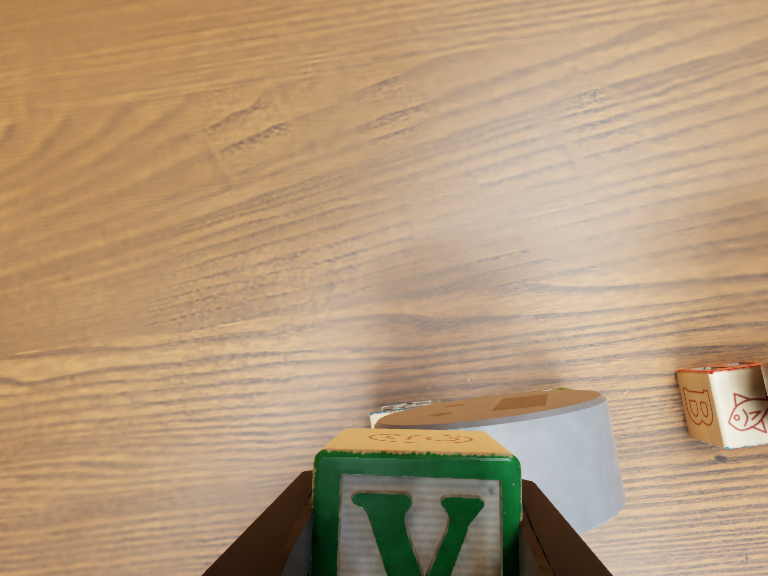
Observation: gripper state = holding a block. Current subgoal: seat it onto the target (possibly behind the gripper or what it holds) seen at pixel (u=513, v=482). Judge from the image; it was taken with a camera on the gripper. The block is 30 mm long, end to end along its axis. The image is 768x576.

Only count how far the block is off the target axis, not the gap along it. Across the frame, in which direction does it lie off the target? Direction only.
left
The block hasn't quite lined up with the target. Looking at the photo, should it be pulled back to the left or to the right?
It should be pulled back to the right.
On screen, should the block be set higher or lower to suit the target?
lower
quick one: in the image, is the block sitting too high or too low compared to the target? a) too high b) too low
a
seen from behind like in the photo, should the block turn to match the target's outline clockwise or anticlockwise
anticlockwise
